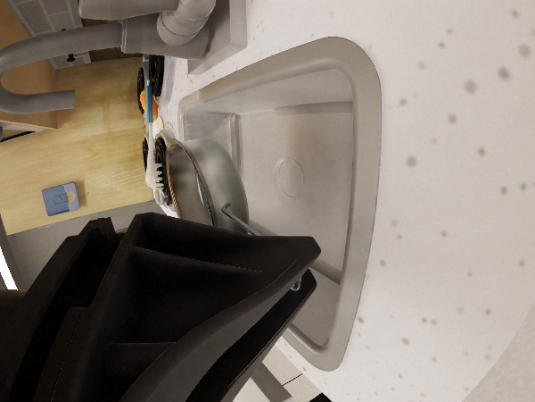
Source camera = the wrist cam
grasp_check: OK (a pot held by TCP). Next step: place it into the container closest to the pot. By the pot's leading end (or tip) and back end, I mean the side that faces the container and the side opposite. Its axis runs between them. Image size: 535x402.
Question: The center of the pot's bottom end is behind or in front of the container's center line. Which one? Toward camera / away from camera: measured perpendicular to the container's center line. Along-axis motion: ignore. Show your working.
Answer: Leading end at (220, 193), container at (225, 193)
Gap along the axis ≈ 7.3 mm
Pushed straight in, it lands at (228, 191)
Its miss has a component of 3.6 px toward the viewer
Scale that way ≈ 0.5 px/mm
Offset = 3.6 / 0.5 = 7.2 mm
=> In front
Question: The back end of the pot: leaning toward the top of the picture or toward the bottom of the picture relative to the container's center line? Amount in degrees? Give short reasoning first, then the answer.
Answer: Leading end at (220, 193)
20 mm back along its center line: (197, 200)
If it were straight, that would be at (196, 197)
The difference has a component of 2.7 px toward the bottom of the picture
At about 1.33 px/mm, that's 2.7 / 1.33 = 2.0 mm
Its back end leans asin(2.0 / 20) = 6° that way, so its leading end points toward the top of the picture
=> 6° down
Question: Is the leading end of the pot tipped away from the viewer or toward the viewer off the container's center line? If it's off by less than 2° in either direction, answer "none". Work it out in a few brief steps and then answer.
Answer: If it were straight, the pot would be seen about 68° from end-on
It's seen about 68° from end-on
Its back end leans 68 - 68 = 0°
=> none
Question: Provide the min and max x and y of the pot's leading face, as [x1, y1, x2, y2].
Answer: [198, 138, 250, 245]
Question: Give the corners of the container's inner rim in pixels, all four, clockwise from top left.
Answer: (179, 109), (352, 55), (324, 362), (192, 232)
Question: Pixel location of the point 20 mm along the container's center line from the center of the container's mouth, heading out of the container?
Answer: (202, 197)
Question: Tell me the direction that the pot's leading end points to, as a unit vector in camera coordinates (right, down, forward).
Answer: [0.83, -0.31, 0.46]
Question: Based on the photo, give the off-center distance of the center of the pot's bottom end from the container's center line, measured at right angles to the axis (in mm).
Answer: 7.2
